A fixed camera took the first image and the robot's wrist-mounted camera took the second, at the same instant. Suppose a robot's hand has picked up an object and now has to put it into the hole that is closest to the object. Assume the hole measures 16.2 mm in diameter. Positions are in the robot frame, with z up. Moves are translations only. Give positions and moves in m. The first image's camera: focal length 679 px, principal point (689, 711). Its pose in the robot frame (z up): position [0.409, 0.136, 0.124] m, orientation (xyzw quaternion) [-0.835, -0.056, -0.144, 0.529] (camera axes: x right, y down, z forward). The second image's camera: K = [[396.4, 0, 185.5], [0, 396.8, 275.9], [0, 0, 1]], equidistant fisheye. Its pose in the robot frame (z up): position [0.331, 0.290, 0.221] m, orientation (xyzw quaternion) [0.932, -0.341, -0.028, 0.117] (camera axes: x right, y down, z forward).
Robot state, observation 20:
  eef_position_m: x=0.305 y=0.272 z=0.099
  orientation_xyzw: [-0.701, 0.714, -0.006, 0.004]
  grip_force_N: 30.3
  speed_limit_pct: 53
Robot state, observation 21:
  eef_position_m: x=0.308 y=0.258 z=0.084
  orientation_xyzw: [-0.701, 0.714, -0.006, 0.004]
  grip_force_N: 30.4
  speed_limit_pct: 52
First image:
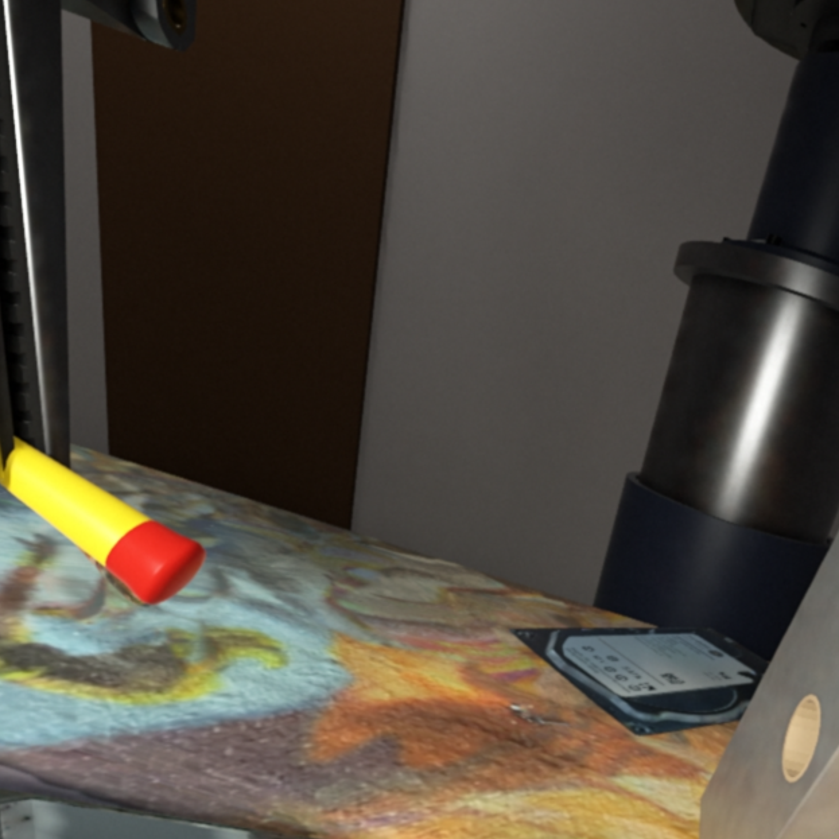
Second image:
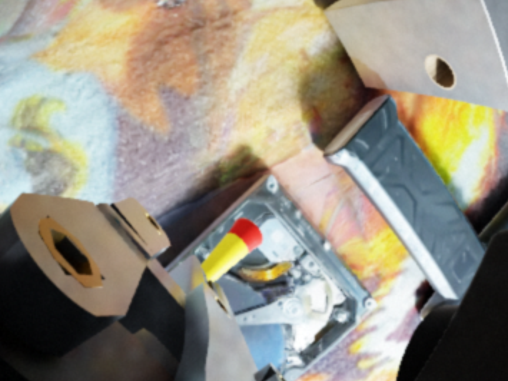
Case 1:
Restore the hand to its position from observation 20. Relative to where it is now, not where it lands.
x=-0.003 y=0.014 z=0.015

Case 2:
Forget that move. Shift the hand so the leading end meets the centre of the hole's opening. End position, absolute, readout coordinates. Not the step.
x=0.424 y=0.258 z=0.084

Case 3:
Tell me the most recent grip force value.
30.4 N

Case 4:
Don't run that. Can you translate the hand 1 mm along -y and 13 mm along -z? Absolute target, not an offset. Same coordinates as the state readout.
x=0.308 y=0.257 z=0.071
